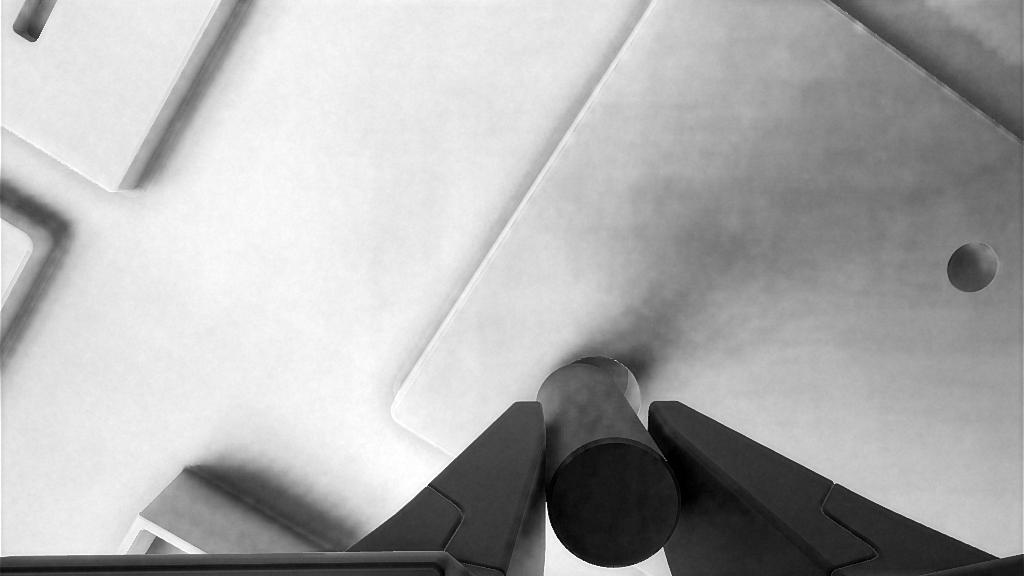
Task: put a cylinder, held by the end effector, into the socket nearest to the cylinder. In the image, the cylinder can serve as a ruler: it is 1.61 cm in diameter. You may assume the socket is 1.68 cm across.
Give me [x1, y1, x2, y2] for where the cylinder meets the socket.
[450, 276, 750, 576]
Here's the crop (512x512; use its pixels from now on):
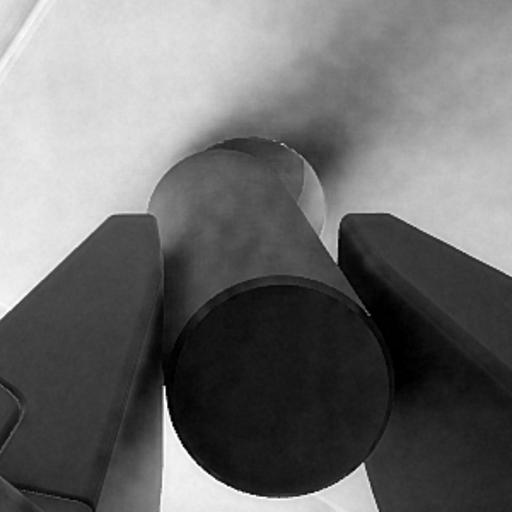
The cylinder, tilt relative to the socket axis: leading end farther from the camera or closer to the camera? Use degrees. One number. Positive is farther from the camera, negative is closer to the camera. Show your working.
If it were straight, the cylinder would be seen about 20° from end-on
It's seen about 15° from end-on
Its back end leans 20 - 15 = 5° closer to the camera, so its leading end points farther from the camera
Answer: 5
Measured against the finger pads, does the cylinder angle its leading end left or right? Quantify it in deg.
0°
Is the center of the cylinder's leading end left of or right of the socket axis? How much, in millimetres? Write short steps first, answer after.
Leading end at (220, 221), socket at (248, 211)
Gap along the axis ≈ 2.0 mm
Pushed straight in, it lands at (218, 215)
Its miss has a component of 29.7 px left
Scale that way ≈ 9.07 px/mm
Offset = 29.7 / 9.07 = 3.3 mm
Answer: left, 3.3 mm
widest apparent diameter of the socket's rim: 152 px
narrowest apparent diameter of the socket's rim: 144 px
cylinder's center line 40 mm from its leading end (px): (264, 345)
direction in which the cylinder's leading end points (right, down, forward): [0.00, -0.08, 1.00]
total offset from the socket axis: 3.3 mm
